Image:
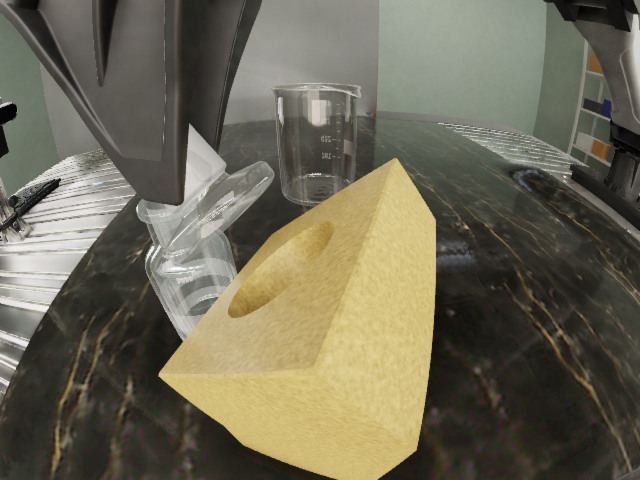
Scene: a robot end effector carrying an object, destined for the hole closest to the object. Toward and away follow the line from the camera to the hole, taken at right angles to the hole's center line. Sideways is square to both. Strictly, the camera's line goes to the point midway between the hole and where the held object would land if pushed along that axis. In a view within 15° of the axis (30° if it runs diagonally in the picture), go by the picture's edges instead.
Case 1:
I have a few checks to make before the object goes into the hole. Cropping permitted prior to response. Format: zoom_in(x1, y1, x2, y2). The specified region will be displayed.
zoom_in(160, 150, 400, 390)
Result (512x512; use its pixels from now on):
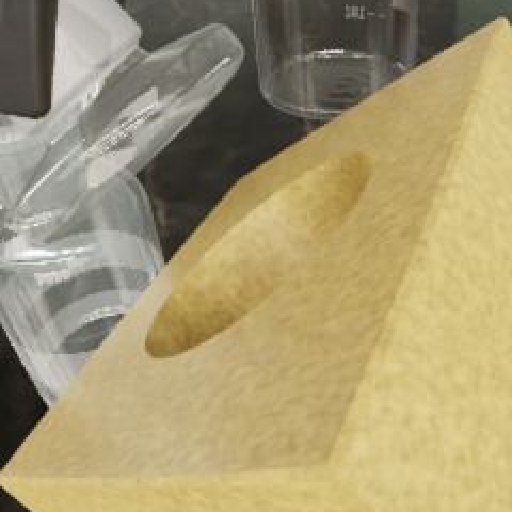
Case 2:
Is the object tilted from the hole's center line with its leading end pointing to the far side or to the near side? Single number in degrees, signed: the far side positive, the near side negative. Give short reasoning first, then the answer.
If it were straight, the object would be seen about 90° from end-on
It's seen about 84° from end-on
Its rear end leans 90 - 84 = 6° to the near side, so its leading end points to the far side
Answer: 6
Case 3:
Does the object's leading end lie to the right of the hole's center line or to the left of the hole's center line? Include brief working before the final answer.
Leading end at [140, 147], hole at [252, 248]
Gap along the axis ≈ 19.9 mm
Pushed straight in, it lands at [236, 258]
Its miss has a component of 18.6 px left
Scale that way ≈ 7.31 px/mm
Offset = 18.6 / 7.31 = 2.5 mm
Answer: Left
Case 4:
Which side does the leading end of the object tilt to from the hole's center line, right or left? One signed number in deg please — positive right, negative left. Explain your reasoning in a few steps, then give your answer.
Leading end at [140, 147]
10 mm back along its center line: [90, 91]
If it were straight, that would be at [92, 90]
The difference has a component of 2.1 px left
At about 7.6 px/mm, that's 2.1 / 7.6 = 0.3 mm
Its rear end leans asin(0.3 / 10) = 2° that way, so its leading end points right
Answer: 2
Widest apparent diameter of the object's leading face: 287 px
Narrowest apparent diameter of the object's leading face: 31 px
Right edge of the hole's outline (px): [360, 152]
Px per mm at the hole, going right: 7.4
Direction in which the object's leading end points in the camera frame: [0.59, 0.72, 0.37]
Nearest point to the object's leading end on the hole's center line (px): [154, 135]
